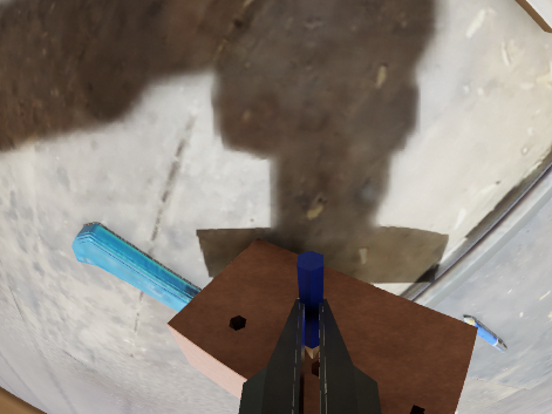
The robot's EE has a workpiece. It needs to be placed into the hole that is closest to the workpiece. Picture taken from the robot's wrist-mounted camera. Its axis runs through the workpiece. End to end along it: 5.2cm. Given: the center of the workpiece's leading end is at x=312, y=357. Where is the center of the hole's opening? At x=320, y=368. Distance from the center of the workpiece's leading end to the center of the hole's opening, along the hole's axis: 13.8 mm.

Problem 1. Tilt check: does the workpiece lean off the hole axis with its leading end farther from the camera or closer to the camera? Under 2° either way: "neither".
neither
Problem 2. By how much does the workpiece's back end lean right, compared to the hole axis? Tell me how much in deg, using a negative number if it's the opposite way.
-2
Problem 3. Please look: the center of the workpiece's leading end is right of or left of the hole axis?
left
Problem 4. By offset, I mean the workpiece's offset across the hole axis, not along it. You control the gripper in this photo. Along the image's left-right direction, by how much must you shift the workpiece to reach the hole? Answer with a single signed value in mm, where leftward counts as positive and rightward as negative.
-3.4 mm
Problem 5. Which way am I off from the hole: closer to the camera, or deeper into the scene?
Closer to the camera.
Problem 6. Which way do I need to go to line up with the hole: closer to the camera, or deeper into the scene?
Deeper into the scene.
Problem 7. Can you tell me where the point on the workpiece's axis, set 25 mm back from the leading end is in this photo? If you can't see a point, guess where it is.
x=311, y=320
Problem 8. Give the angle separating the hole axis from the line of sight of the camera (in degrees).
26
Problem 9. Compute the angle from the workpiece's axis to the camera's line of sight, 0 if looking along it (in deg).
29
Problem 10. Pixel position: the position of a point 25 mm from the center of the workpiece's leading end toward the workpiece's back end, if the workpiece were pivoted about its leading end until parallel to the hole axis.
x=313, y=321
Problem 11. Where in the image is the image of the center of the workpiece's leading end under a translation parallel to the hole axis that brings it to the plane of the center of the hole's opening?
x=312, y=372
